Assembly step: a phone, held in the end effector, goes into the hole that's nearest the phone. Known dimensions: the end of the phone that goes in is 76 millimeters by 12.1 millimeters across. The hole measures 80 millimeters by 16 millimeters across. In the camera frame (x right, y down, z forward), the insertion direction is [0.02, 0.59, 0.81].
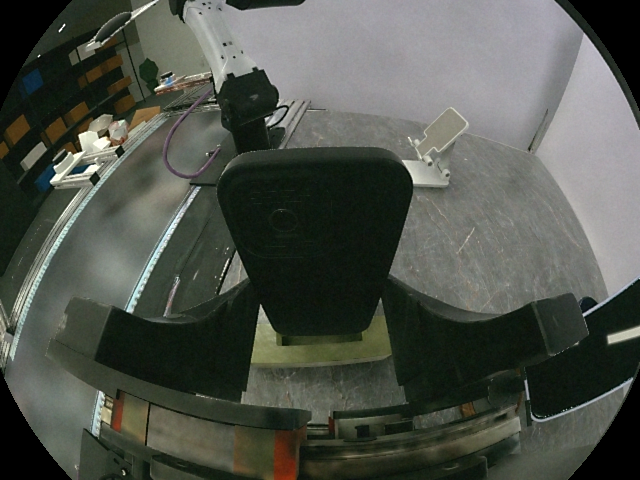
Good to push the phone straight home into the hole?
No. Swing the phone's rear end 7° toward the bottom of the picture, pivoting on its lower end. Roll it 2° counterclockwise, as seen from its rear end. Shift the phone 0.0028 m toward the bottom of the picture. Then guide it straight in.

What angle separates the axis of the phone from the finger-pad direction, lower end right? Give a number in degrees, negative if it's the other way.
+1
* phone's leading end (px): (321, 329)
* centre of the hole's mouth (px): (321, 335)
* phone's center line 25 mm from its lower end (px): (320, 317)
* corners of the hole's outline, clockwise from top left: (276, 328), (366, 322), (368, 339), (276, 346)
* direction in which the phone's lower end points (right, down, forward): [0.03, 0.69, 0.72]
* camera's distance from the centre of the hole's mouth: 21.1 cm
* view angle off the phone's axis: 22°
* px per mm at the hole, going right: 1.2
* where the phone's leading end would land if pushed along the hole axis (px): (321, 332)
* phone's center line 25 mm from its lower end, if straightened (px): (321, 321)
